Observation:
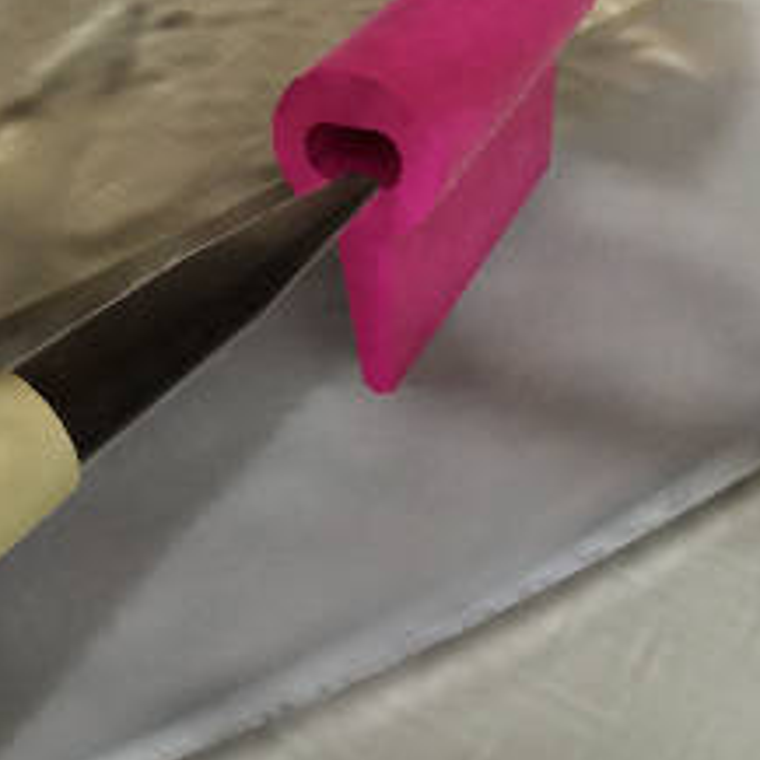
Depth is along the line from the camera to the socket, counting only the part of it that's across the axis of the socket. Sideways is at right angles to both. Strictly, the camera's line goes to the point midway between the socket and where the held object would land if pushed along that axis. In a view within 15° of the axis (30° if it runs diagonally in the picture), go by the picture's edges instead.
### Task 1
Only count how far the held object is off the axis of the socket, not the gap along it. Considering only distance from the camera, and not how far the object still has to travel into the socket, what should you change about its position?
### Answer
Move it farther from the camera

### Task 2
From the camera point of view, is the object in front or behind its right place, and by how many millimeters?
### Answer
In front, 4 mm

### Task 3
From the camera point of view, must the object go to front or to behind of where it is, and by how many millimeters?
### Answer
To behind, 4 mm

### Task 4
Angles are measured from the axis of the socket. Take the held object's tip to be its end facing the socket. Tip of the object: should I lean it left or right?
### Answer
Left.

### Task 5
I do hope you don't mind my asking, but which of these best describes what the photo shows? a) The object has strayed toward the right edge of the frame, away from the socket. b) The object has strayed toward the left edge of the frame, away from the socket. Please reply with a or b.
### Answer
a

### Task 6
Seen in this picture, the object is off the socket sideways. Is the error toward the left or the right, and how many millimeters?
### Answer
Toward the right, 2 mm

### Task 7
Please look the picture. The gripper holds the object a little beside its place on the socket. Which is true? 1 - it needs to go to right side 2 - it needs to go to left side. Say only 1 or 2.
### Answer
2
